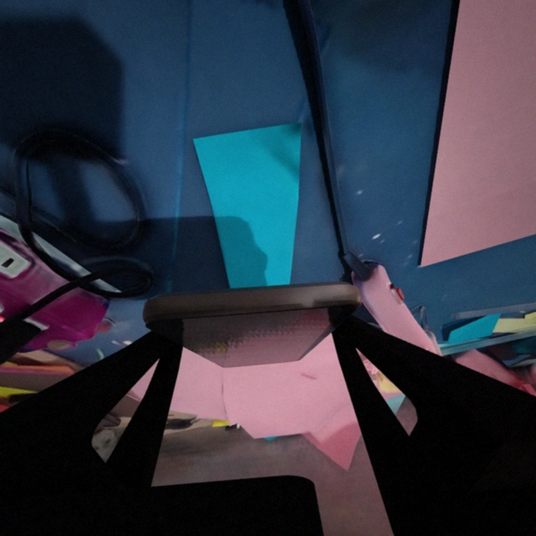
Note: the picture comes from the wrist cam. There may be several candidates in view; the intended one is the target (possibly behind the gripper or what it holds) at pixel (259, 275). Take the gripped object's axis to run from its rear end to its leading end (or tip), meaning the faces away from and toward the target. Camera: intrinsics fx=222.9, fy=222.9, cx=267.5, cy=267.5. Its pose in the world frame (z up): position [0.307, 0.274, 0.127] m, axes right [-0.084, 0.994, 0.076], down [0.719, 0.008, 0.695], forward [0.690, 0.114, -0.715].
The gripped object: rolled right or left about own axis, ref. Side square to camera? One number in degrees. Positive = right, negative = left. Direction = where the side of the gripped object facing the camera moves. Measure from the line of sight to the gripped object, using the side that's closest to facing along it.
0
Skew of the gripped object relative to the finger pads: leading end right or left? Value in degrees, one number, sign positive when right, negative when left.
-2
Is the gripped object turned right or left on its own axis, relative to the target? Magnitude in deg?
Right, 1 degree
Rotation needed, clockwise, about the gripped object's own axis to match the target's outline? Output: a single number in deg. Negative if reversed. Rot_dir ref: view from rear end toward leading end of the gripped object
-1
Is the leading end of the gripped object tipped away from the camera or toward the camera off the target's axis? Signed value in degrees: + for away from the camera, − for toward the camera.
-17
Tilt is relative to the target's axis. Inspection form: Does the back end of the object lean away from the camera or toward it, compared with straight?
The back end leans 17° away from the camera.
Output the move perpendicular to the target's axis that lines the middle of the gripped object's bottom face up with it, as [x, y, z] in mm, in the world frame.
[-9.1, 1.9, 0.0]
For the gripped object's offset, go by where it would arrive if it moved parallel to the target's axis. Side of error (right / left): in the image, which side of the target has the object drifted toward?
Left
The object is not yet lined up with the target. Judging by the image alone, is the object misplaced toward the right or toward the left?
Toward the left
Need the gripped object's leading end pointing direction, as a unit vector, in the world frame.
[-0.29, -0.04, -0.96]
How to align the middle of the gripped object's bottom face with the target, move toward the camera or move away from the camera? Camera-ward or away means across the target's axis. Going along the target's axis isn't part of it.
Toward
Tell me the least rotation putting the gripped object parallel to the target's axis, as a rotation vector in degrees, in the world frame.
[2, -17, 0]
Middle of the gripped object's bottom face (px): (259, 337)
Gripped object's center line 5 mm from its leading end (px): (259, 345)
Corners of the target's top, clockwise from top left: (191, 131), (304, 125), (287, 336), (239, 340)
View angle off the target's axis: 46 degrees
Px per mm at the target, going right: 1.2
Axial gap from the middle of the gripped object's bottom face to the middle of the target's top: 49.9 mm
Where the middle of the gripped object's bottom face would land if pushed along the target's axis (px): (256, 282)
